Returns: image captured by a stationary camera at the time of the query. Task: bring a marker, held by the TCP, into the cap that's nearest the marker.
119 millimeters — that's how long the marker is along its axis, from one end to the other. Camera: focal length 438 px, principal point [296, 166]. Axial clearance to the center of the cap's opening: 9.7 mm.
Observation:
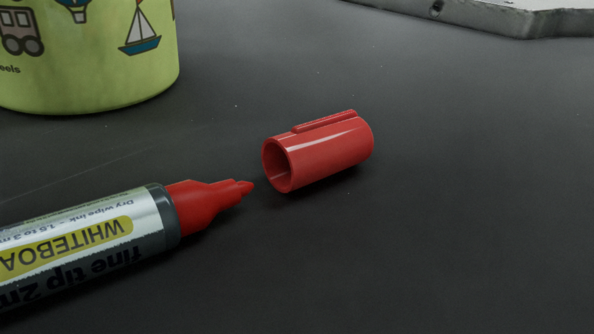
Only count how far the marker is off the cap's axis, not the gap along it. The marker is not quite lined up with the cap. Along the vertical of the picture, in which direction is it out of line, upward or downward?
Downward
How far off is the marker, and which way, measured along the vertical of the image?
3.1 mm toward the bottom
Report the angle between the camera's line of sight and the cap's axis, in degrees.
61°
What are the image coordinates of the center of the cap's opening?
[276, 165]
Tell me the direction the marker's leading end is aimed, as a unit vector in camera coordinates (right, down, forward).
[0.80, -0.27, 0.53]
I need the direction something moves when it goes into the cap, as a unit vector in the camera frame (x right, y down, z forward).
[0.80, -0.29, 0.53]
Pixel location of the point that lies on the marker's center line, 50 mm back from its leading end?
[71, 246]
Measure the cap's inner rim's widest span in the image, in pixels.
49 px
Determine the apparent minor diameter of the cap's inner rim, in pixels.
24 px
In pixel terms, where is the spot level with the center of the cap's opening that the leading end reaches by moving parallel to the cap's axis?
[280, 175]
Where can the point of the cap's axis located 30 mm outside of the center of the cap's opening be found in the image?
[185, 197]
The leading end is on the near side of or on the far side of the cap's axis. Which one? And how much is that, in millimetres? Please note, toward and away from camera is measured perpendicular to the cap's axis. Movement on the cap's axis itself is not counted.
Near side, 0.3 mm
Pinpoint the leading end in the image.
[253, 184]
